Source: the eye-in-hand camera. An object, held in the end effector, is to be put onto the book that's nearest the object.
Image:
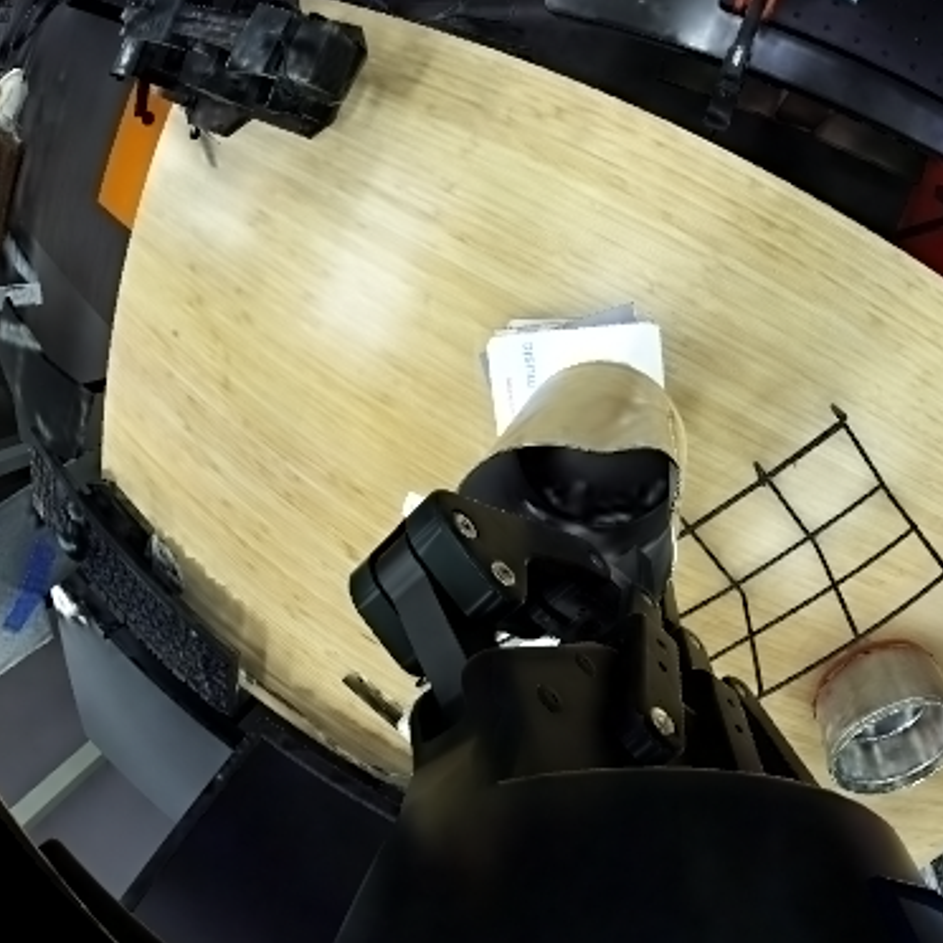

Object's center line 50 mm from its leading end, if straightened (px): [577, 490]
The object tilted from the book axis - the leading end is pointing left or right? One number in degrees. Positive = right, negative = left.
0
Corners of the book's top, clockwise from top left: [484, 336], [659, 321], [671, 477], [505, 483]
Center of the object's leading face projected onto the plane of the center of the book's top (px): [619, 406]
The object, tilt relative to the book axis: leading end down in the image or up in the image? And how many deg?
Up, 1 degree
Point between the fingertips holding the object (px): [633, 581]
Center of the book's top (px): [577, 407]
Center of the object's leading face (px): [599, 446]
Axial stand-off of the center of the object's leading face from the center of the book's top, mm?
Hard to tell from this far: probably 53 to 85 mm. A closer look would settle it.
